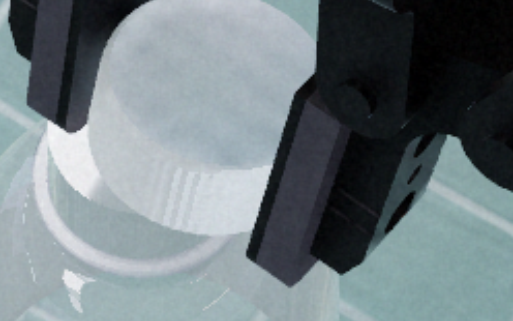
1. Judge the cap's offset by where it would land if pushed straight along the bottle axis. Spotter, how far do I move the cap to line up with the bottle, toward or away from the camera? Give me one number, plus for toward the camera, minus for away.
-4.6 mm
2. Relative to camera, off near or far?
Near
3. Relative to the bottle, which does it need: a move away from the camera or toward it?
away
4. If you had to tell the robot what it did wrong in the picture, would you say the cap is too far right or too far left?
I'd say it's too far right.
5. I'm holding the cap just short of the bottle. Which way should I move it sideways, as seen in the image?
Left.
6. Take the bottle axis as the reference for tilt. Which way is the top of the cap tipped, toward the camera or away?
away
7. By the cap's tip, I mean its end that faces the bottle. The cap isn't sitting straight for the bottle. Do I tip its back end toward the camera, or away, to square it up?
Toward
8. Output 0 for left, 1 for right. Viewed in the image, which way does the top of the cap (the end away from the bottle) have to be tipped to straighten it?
0
